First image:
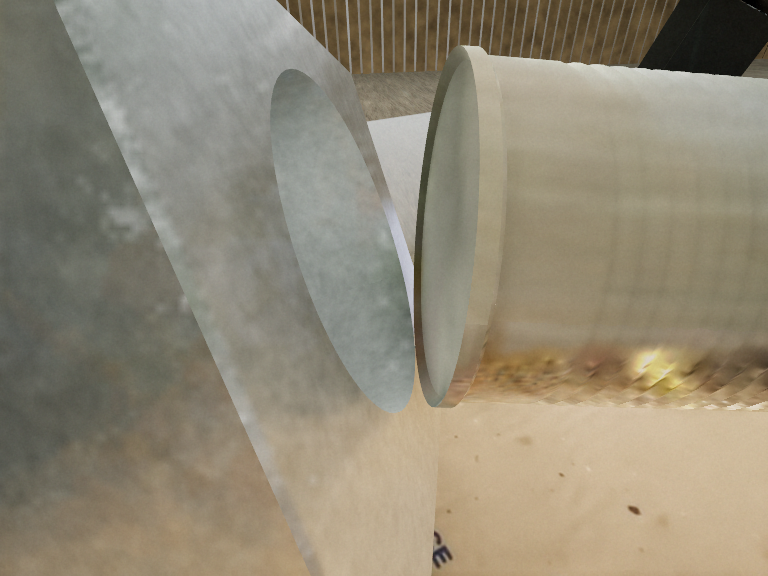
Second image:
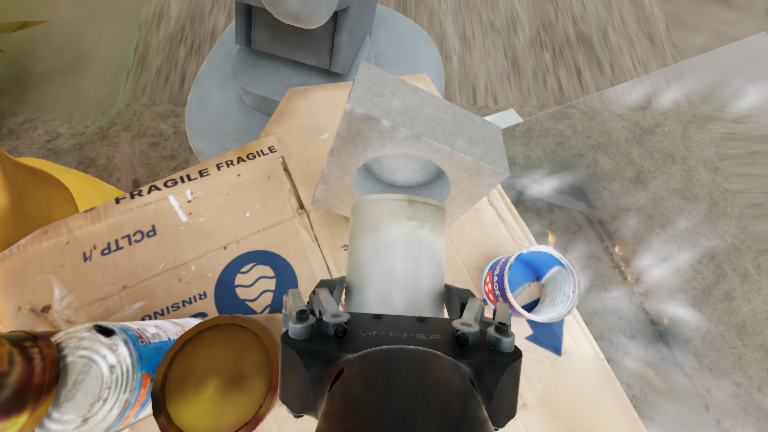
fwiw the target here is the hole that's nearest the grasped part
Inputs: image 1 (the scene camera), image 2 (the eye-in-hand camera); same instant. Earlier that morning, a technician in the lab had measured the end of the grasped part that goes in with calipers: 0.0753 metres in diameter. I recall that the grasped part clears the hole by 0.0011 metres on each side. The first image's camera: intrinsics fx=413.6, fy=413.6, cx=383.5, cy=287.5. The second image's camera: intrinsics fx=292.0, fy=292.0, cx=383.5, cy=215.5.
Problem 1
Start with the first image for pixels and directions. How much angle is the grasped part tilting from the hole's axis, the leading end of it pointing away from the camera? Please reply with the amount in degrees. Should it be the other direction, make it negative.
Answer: -14

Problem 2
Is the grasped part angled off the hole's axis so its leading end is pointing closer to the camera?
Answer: Yes

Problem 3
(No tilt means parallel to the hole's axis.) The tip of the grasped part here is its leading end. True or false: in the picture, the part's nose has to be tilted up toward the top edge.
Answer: False

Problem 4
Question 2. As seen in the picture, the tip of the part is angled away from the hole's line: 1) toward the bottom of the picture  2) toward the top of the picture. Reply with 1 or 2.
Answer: 2

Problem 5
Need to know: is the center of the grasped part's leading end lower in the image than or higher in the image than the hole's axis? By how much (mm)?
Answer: Lower, 3.1 mm

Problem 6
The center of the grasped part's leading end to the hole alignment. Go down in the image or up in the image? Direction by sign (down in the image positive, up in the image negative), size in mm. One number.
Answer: -3.1
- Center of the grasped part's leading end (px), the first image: (433, 234)
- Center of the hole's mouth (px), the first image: (363, 242)
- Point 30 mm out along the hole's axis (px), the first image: (491, 200)
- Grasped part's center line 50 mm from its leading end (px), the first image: (649, 246)
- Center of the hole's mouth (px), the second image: (401, 189)
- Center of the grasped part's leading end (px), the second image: (398, 207)
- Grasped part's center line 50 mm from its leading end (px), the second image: (393, 272)
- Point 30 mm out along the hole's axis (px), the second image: (398, 219)
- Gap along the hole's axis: 16.0 mm
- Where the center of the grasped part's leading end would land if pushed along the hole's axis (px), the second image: (399, 191)
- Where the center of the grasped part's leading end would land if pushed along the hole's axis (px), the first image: (367, 255)
